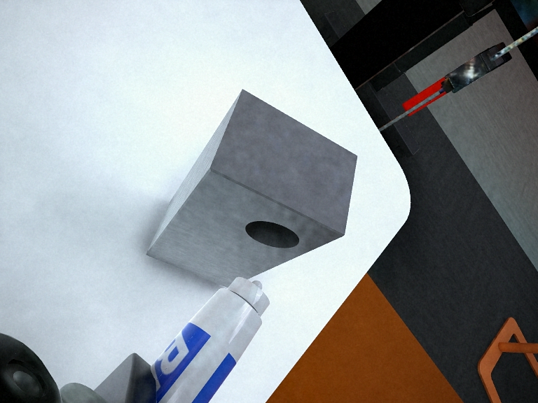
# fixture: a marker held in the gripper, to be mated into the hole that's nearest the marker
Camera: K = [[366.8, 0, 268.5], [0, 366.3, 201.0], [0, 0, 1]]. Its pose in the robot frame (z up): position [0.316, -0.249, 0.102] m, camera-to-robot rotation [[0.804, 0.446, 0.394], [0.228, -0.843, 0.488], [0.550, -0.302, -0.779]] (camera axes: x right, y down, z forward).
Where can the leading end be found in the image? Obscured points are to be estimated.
x=259, y=281
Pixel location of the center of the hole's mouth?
x=272, y=235
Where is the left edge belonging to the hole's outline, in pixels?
x=245, y=227
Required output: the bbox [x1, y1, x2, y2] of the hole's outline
[245, 221, 299, 248]
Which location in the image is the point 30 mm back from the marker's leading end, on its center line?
x=191, y=369
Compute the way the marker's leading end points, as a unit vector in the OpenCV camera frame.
[0.58, -0.64, 0.50]
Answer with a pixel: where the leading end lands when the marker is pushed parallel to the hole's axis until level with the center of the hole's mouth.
x=274, y=230
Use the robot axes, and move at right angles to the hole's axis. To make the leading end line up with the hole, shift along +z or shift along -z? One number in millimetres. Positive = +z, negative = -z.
-3.8
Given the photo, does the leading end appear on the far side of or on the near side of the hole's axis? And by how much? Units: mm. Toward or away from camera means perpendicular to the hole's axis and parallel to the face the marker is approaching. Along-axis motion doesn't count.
near side, 4.2 mm
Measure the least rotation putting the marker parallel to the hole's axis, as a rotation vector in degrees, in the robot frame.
[-7, 0, 21]
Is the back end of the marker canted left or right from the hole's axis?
left
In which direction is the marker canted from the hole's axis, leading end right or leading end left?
right
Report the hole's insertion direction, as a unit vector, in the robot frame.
[0.02, 1.00, 0.00]
